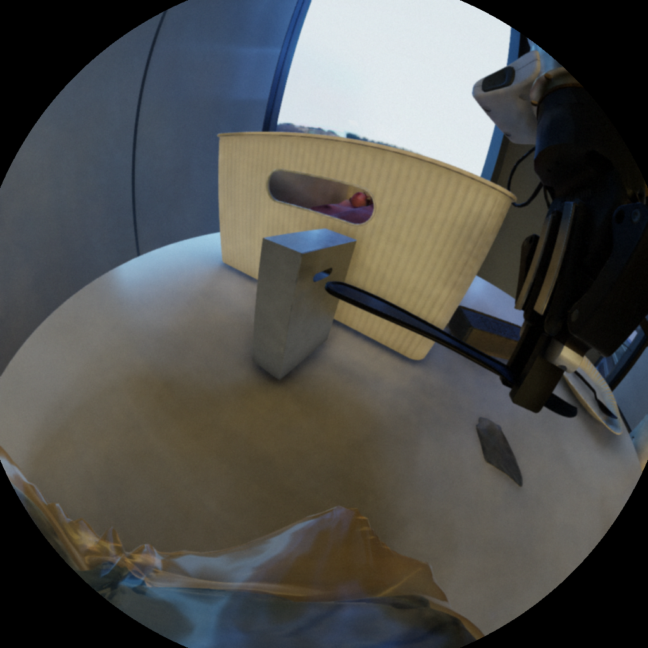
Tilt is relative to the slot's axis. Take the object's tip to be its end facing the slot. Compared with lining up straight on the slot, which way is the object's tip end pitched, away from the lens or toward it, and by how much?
Toward the lens, 3°
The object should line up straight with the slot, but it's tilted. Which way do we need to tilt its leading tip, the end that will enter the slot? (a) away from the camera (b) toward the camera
a
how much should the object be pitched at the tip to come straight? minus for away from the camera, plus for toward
-3°
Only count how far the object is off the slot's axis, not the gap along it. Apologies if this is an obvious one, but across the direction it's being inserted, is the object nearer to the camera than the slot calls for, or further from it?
nearer
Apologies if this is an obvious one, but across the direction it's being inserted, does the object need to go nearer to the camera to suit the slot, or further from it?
further
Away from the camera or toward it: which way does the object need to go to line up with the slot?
away
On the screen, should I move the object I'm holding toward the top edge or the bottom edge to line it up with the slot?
top
